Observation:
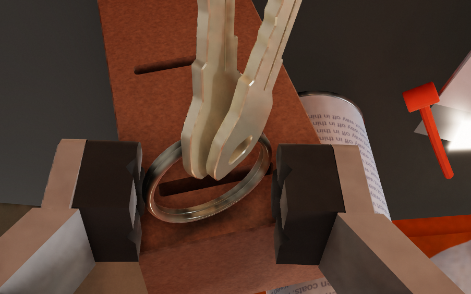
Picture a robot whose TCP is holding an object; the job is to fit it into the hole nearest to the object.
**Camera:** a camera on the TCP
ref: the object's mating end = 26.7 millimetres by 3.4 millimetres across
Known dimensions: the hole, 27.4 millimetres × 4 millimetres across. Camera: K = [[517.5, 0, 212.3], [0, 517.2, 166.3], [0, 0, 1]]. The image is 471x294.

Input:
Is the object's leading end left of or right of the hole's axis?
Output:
Left

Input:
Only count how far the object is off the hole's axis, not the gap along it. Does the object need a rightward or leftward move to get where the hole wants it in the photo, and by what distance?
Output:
Rightward, 3 mm

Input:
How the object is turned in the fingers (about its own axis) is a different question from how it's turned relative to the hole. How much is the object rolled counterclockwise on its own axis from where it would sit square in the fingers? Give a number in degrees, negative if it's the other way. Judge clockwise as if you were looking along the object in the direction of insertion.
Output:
25

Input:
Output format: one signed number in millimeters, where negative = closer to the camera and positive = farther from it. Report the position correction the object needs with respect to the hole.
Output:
11

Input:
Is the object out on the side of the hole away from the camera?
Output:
No

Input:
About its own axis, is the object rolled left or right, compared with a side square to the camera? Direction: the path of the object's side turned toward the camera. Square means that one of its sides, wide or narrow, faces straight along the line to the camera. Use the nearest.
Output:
Right

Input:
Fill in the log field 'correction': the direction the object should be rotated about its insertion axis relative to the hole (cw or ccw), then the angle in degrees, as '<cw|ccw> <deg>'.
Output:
cw 12
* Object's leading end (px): (204, 212)
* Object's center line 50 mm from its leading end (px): (223, 13)
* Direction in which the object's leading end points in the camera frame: [-0.06, 0.62, 0.78]
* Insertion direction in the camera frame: [0.04, 0.63, 0.78]
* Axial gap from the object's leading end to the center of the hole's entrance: 2 mm
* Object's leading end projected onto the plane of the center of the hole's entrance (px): (205, 217)
